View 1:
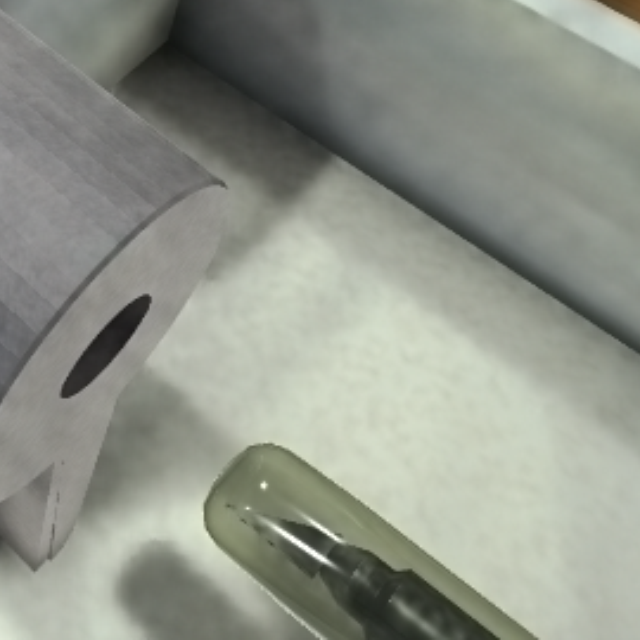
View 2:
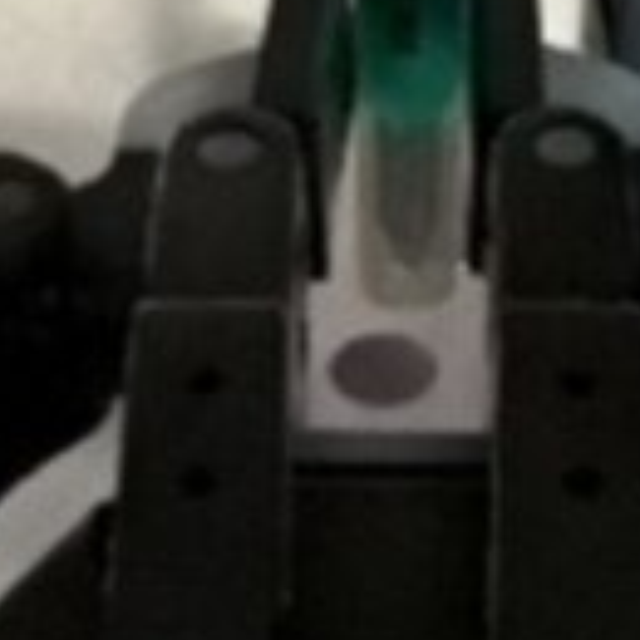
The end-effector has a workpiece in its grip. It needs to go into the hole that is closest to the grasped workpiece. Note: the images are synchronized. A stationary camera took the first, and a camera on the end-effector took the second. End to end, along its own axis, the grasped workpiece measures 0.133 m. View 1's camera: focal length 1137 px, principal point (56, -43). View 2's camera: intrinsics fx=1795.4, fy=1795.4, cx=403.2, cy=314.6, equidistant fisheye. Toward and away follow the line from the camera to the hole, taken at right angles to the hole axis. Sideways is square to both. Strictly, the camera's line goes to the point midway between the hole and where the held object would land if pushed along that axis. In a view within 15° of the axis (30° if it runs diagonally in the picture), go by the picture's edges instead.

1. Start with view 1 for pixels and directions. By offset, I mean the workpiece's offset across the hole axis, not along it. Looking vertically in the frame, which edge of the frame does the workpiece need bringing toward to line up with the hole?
The top edge
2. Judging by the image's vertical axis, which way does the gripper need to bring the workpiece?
Up
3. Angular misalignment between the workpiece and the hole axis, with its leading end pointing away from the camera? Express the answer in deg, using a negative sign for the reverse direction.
7
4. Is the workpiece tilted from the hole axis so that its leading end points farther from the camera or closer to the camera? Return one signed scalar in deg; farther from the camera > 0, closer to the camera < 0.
7
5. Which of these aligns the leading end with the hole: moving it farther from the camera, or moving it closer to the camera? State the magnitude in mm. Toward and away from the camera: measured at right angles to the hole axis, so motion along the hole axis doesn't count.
4.7 mm farther
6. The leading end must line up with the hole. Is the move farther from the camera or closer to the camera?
farther
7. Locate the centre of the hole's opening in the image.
(107, 346)
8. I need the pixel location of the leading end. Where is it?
(224, 472)
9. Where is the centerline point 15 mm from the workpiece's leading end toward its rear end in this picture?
(348, 574)
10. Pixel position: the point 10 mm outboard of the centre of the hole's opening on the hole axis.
(173, 406)
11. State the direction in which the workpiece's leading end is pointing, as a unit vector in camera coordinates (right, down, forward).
[-0.73, -0.42, 0.53]
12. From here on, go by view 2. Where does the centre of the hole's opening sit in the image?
(383, 369)
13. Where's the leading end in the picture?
(408, 300)
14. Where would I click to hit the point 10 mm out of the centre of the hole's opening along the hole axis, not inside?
(382, 324)
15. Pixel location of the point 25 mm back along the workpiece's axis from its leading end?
(408, 188)
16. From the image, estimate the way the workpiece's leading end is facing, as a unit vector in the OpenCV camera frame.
[0.00, 0.55, 0.84]
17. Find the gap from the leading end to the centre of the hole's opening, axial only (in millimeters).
18.9
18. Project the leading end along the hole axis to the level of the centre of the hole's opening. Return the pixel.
(408, 387)
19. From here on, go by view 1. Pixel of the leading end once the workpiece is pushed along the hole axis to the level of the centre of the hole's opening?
(91, 350)
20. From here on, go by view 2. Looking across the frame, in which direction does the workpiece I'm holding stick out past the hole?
To the right.
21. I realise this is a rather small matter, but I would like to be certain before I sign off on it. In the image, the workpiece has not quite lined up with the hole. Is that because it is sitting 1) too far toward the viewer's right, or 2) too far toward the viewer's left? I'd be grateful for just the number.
1
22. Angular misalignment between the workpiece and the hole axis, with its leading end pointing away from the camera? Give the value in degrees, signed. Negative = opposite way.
8
